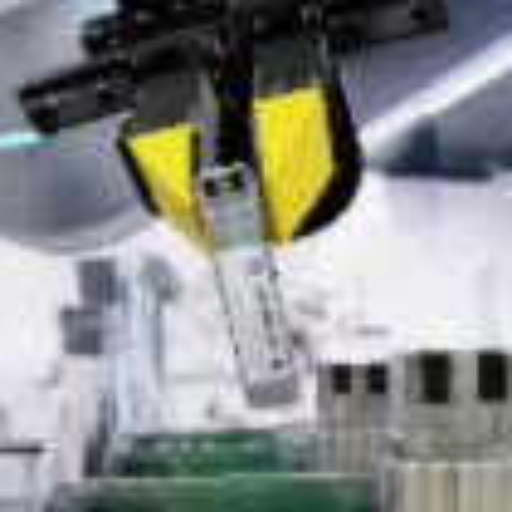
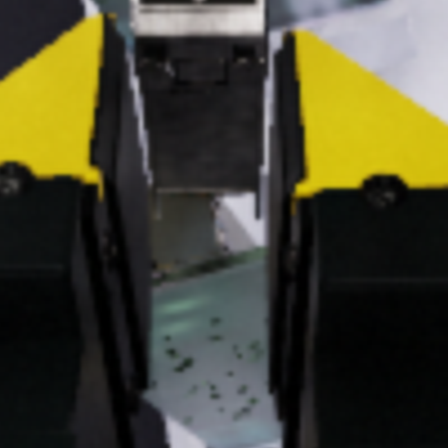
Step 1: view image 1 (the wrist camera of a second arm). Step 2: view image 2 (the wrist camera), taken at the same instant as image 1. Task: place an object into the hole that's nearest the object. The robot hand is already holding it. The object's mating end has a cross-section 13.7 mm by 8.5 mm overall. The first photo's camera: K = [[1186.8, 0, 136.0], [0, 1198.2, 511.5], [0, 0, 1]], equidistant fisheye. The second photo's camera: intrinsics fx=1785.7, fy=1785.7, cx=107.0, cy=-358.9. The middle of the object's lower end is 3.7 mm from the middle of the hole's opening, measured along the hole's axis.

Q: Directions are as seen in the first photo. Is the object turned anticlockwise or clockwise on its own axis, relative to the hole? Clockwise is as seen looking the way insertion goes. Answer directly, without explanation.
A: Clockwise

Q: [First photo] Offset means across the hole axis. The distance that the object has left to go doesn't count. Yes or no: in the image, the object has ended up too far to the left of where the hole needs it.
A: Yes

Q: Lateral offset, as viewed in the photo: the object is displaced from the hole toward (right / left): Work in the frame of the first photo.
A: Left

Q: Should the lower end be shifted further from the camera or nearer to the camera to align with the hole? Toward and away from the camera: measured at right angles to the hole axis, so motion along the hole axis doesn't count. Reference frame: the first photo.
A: Further

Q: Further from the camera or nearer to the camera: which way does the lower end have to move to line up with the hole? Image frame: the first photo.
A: Further

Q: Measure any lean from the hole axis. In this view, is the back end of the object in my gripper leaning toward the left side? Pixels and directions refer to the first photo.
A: Yes

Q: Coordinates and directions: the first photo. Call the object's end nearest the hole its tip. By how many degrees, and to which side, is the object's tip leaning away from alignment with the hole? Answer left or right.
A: 11 degrees, right

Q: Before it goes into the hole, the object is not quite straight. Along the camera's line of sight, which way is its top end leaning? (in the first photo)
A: Toward the camera

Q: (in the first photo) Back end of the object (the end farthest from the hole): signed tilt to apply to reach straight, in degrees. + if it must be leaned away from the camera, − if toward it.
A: 4°
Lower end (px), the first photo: x=277, y=405
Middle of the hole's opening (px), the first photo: x=309, y=419
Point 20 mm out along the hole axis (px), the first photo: x=306, y=336
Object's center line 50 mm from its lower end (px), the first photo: x=229, y=200
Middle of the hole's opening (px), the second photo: x=158, y=227
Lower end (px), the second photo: x=207, y=189
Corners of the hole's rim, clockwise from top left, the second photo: x=98, y=204, x=202, y=175, x=220, y=250, x=113, y=280
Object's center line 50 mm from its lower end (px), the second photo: x=200, y=12
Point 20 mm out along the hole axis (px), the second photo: x=120, y=184
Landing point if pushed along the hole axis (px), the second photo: x=213, y=197
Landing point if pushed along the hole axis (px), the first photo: x=277, y=420

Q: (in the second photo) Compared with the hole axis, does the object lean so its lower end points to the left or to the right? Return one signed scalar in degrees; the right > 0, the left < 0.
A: -11

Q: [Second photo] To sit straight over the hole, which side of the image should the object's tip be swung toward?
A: Right
